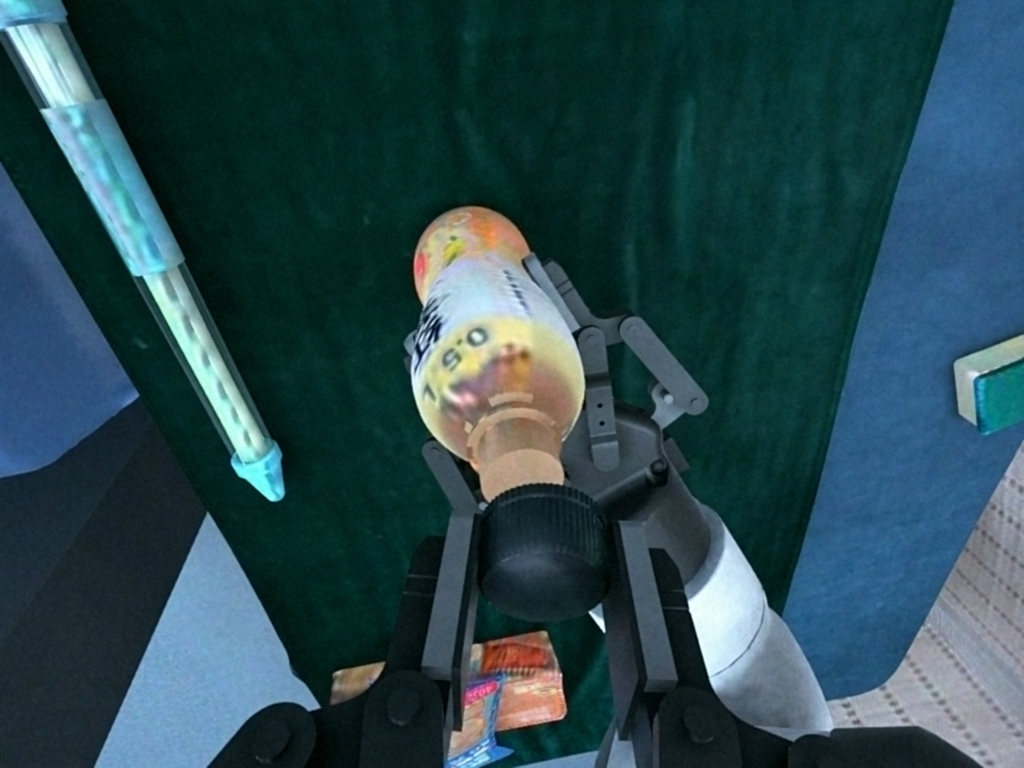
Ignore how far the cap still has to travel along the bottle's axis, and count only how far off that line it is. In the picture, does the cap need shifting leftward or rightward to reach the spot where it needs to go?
It needs shifting leftward.
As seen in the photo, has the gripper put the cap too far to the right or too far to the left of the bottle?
It has put it too far to the right.
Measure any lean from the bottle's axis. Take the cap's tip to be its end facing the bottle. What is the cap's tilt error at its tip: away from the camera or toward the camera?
The tip is off by 2° toward the camera.
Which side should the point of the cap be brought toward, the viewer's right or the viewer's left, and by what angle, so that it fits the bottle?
The viewer's left, 11°
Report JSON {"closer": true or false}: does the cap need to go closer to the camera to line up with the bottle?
{"closer": false}
